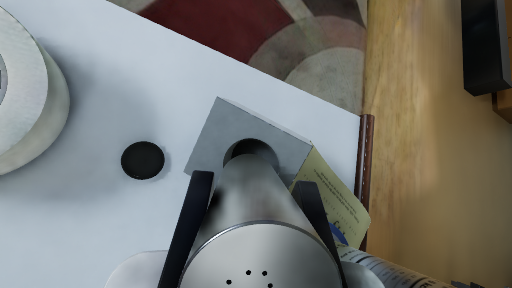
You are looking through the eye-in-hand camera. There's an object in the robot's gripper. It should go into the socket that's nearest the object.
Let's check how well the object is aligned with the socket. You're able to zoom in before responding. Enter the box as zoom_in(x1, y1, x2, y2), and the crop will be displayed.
zoom_in(50, 8, 330, 288)
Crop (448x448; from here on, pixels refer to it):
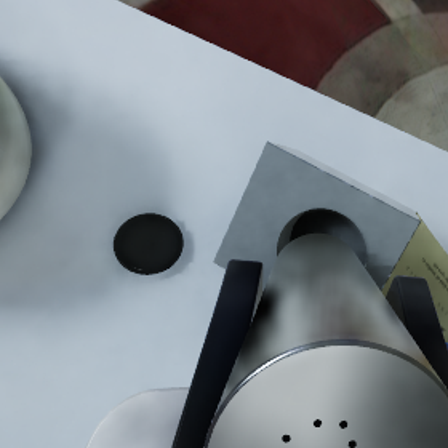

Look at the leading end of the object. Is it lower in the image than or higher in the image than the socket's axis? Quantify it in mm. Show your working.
Leading end at (317, 277), socket at (320, 254)
Gap along the axis ≈ 7.4 mm
Pushed straight in, it lands at (321, 271)
Its miss has a component of 17.4 px toward the bottom of the picture
Scale that way ≈ 2.63 px/mm
Offset = 17.4 / 2.63 = 6.6 mm
=> Lower, 6.6 mm

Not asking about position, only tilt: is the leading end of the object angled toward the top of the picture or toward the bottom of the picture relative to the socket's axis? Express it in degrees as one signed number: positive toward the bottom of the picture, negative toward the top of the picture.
1

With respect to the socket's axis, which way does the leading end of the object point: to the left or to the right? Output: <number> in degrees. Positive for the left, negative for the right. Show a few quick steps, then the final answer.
Leading end at (317, 277)
50 mm back along its center line: (325, 350)
If it were straight, that would be at (264, 352)
The difference has a component of 58.8 px to the right
At about 4.83 px/mm, that's 58.8 / 4.83 = 12.2 mm
Its tail end leans asin(12.2 / 50) = 14° that way, so its leading end points to the left
=> 14

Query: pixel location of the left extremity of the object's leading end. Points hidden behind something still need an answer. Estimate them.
(271, 278)

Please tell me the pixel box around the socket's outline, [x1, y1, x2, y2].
[276, 208, 367, 298]

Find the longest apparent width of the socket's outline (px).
92 px

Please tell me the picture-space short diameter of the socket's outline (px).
88 px

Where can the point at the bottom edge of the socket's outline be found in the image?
(320, 298)

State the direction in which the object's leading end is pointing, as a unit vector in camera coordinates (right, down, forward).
[-0.07, -0.11, 0.99]

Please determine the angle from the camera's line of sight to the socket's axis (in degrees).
18°

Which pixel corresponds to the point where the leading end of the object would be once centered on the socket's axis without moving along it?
(316, 259)
